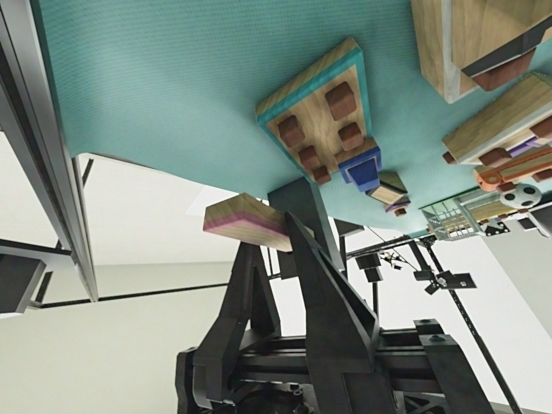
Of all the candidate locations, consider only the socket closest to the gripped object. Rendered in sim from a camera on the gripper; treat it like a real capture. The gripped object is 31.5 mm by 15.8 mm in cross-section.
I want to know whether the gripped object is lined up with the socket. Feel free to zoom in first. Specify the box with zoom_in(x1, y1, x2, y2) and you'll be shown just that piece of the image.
zoom_in(190, 160, 360, 330)
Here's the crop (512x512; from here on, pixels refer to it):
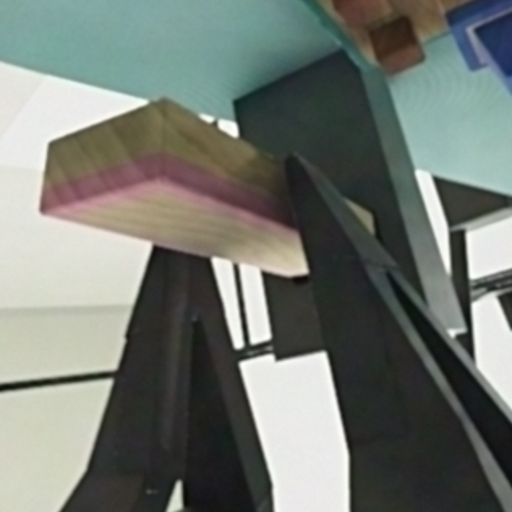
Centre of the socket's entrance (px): [333, 247]
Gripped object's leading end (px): [328, 244]
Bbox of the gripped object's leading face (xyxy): [284, 211, 379, 276]
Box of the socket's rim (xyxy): [284, 205, 388, 287]
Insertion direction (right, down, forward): [0.52, 0.29, 0.80]
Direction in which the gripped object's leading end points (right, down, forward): [0.53, 0.31, 0.79]
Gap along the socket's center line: 8.3 mm
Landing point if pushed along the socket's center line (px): [339, 248]
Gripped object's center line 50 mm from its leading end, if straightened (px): [243, 216]
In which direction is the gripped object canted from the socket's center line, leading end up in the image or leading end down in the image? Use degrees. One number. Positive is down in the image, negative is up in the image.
1
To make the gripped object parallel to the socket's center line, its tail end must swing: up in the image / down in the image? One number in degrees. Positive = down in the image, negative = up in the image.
1
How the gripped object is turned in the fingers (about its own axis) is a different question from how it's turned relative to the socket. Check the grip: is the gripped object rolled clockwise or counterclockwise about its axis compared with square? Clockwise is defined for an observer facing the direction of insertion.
Clockwise
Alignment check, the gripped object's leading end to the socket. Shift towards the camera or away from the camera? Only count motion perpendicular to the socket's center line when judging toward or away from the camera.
Away
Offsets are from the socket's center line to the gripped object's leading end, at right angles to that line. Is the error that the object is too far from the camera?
No
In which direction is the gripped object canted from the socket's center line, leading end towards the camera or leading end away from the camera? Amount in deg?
Towards, 1°
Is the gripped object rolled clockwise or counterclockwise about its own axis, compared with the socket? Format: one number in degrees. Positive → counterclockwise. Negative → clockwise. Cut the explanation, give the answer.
-7
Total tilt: 2°
